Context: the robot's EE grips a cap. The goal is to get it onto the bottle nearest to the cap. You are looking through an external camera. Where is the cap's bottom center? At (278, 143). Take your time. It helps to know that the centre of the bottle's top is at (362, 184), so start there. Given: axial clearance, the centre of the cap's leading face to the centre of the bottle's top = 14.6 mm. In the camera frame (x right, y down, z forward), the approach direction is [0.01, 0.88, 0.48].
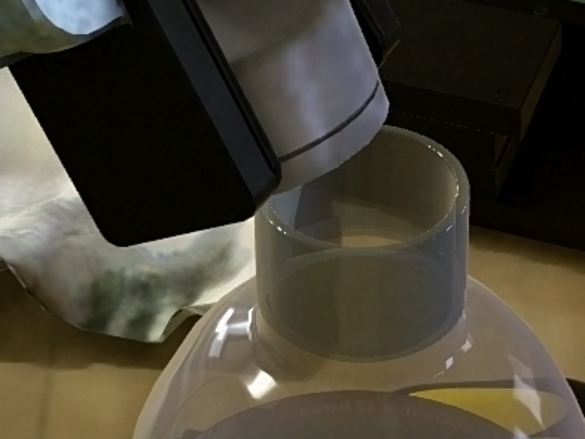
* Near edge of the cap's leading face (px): (268, 199)
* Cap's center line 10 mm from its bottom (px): (246, 64)
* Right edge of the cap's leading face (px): (392, 106)
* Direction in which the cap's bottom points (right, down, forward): [0.34, 0.90, 0.28]
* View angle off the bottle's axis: 53 degrees
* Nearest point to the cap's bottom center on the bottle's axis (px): (362, 81)
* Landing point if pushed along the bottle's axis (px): (279, 249)

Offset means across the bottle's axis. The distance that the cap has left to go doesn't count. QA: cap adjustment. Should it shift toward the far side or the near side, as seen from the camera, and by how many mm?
Far side, 12.1 mm

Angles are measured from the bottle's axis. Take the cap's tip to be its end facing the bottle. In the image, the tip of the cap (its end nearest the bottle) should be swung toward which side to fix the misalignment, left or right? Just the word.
left

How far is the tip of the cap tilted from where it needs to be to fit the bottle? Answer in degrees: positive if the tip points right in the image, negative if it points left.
+19°

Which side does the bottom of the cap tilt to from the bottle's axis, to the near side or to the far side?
Near side

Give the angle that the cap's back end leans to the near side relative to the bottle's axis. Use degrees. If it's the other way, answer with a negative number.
-11
